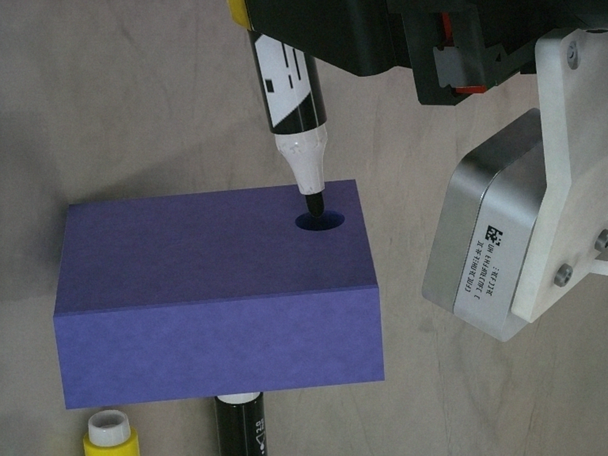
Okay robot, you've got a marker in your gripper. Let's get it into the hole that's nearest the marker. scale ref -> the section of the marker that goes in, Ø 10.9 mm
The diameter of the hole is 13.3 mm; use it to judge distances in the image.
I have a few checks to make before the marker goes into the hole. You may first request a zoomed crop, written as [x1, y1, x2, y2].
[260, 100, 420, 260]
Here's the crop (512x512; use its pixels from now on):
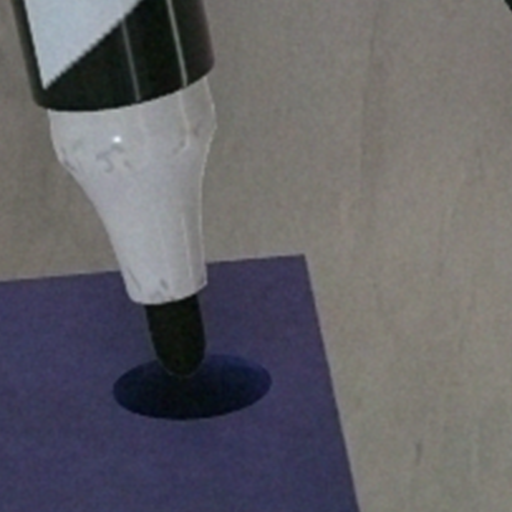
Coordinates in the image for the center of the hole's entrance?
(191, 386)
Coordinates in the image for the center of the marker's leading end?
(186, 376)
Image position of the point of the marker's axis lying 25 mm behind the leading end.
(126, 91)
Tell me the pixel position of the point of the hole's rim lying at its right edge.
(271, 380)
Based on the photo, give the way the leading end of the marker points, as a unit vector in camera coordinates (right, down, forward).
[0.20, 0.92, 0.34]
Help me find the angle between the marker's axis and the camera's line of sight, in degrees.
70°
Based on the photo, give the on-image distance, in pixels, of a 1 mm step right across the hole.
12.1
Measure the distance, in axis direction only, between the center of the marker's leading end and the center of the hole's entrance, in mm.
1 mm
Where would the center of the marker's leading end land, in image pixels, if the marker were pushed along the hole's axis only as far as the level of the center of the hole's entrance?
(187, 387)
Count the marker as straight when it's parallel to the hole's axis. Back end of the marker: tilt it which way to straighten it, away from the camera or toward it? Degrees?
Toward the camera, 4°
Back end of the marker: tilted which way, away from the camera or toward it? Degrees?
Away from the camera, 4°
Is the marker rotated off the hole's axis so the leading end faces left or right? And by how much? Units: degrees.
right, 7°
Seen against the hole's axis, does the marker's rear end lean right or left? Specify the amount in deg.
left, 7°
